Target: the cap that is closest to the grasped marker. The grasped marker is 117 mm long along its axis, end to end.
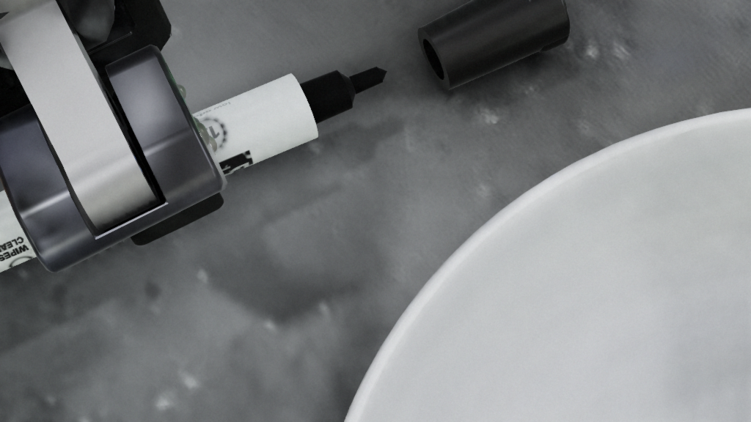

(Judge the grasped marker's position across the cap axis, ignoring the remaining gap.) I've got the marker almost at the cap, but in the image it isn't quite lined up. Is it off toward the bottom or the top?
top
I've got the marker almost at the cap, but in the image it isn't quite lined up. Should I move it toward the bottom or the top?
bottom
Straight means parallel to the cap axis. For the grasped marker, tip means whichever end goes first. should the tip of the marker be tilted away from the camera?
no
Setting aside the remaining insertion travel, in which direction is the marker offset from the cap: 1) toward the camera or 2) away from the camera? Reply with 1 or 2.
1
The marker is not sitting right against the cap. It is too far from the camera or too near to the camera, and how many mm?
Too near to the camera, by 3.3 mm.
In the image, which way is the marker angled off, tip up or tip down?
Tip down
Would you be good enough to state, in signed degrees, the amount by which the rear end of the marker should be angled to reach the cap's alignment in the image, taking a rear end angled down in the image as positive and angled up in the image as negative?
+2.8°
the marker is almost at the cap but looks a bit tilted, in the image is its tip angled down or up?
its tip is angled down.
